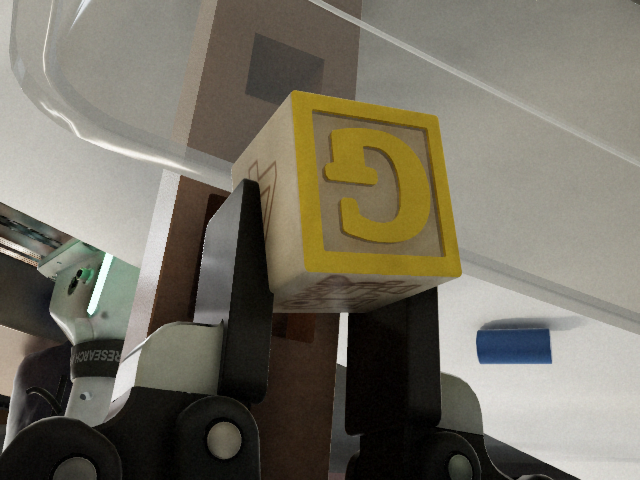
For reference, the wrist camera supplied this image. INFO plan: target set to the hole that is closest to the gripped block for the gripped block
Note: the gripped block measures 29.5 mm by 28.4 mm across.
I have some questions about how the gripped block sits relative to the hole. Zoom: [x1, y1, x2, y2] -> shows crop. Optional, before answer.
[100, 90, 390, 380]
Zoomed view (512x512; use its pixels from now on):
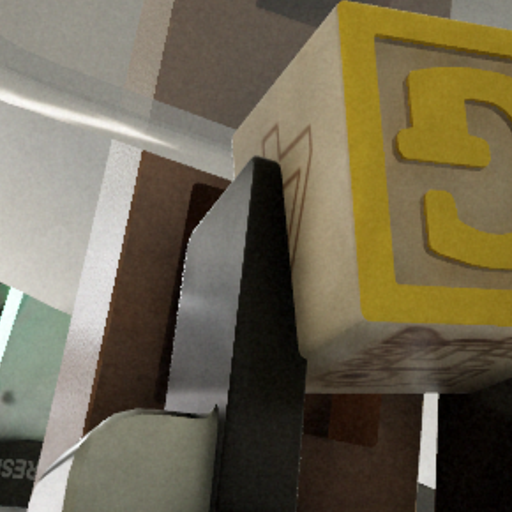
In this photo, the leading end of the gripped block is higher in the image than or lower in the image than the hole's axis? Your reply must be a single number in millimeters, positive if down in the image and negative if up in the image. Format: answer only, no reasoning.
1.0
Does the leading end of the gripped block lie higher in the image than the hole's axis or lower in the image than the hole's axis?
Lower
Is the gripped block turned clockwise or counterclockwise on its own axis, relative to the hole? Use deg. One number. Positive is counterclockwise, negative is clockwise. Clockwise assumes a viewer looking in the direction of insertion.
12
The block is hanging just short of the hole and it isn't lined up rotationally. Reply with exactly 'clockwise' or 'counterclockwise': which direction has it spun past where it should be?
counterclockwise
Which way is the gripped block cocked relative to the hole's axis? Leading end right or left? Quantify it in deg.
Left, 1°
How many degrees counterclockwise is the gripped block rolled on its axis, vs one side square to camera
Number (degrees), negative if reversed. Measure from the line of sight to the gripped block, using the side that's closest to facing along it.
-35
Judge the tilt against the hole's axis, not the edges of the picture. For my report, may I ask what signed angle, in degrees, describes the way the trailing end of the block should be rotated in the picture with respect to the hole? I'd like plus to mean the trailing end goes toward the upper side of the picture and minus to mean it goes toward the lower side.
+4°
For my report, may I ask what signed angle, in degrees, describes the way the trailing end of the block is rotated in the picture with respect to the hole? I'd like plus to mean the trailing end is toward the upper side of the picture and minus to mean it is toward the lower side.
-4°
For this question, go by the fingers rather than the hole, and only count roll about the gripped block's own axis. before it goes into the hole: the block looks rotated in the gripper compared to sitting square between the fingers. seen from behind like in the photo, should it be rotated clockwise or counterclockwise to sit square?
clockwise
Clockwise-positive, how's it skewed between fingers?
-11°
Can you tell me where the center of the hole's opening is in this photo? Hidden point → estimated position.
(284, 313)
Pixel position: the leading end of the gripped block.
(354, 266)
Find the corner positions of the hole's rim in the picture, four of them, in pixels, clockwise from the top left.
(193, 180), (395, 238), (376, 449), (152, 402)
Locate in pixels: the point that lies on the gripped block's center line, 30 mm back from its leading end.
(493, 169)
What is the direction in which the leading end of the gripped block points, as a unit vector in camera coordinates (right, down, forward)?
[-0.44, 0.29, 0.85]
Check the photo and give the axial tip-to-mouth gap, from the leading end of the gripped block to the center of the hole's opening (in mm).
20.0 mm
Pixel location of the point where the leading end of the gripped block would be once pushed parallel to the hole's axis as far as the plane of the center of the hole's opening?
(293, 322)
